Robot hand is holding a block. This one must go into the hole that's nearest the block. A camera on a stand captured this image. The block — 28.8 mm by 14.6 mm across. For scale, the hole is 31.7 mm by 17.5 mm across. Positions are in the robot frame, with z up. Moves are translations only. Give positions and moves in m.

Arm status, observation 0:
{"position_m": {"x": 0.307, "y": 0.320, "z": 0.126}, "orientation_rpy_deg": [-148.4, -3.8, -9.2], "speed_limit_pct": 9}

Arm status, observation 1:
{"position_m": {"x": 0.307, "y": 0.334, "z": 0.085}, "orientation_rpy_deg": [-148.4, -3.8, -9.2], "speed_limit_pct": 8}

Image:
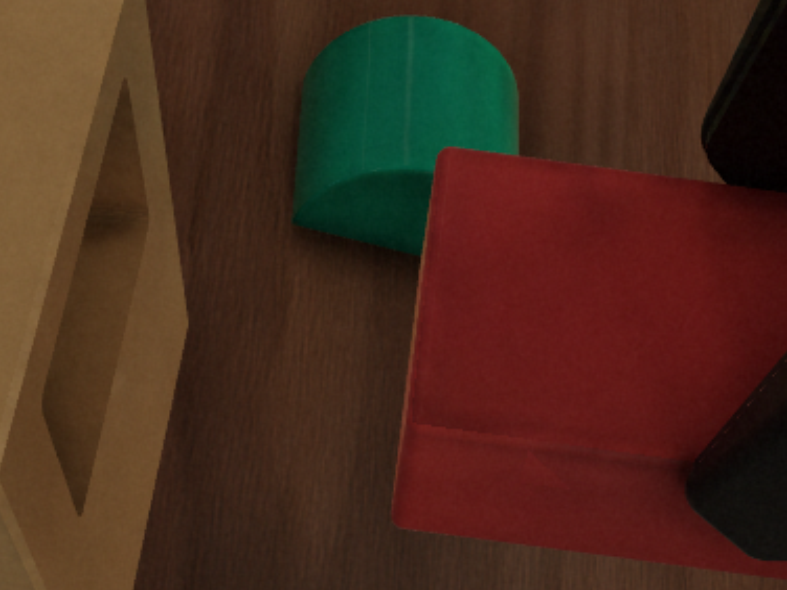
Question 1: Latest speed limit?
8%
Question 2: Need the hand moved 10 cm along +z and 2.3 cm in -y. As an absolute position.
{"x": 0.307, "y": 0.311, "z": 0.185}
